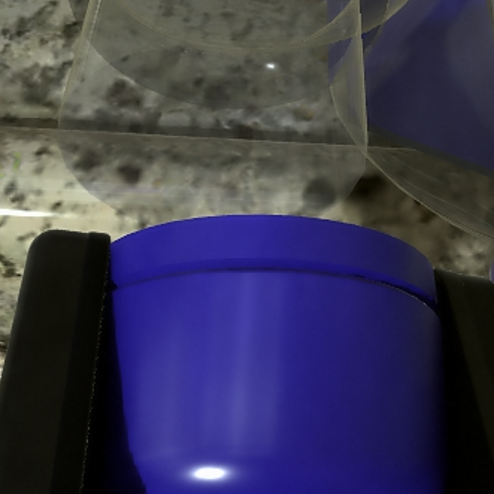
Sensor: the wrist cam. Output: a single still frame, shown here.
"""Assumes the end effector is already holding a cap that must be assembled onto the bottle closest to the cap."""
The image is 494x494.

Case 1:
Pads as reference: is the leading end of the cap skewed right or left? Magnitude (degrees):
Left, 1°
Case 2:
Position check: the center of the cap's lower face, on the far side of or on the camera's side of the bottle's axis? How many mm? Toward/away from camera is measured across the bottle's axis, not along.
Far side, 12.1 mm
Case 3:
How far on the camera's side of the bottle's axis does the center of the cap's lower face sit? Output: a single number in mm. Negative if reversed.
-12.1
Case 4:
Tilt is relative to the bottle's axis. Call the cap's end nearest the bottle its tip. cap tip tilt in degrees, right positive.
-2
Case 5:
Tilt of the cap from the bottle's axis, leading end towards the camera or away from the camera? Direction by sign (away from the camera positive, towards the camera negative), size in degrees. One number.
-10
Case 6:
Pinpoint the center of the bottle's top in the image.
(213, 154)
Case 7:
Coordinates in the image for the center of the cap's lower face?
(263, 281)
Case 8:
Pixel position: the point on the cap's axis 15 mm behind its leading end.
(259, 459)
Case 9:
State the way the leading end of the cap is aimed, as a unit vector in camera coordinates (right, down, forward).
[0.01, -0.86, 0.51]
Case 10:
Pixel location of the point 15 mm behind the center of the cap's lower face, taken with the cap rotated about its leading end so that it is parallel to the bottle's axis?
(255, 451)
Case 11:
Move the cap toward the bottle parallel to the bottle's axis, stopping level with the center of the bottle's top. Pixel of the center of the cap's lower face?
(265, 236)
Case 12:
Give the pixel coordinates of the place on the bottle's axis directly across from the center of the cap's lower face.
(208, 202)
